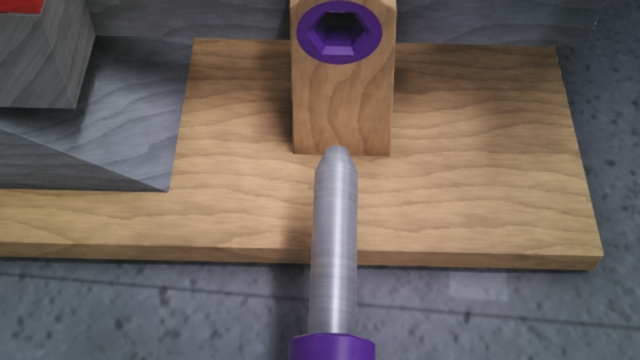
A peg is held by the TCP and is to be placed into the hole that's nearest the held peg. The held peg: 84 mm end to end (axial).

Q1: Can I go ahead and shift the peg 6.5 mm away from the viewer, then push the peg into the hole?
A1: Not yet. That move goes the wrong way. Tilt the peg's tail end 10° toward the viewer, pivoting on its leading end. Shift the peg 6.5 mm toward the viewer. Then slide it straight in.
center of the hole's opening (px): [339, 33]
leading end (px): [337, 149]
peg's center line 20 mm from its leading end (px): [334, 250]
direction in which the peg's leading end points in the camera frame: [0.04, -0.90, 0.43]
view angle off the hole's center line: 43°
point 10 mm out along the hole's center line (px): [339, 69]
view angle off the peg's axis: 62°
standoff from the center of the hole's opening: 24.1 mm
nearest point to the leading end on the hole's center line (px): [338, 127]
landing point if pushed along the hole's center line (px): [337, 56]
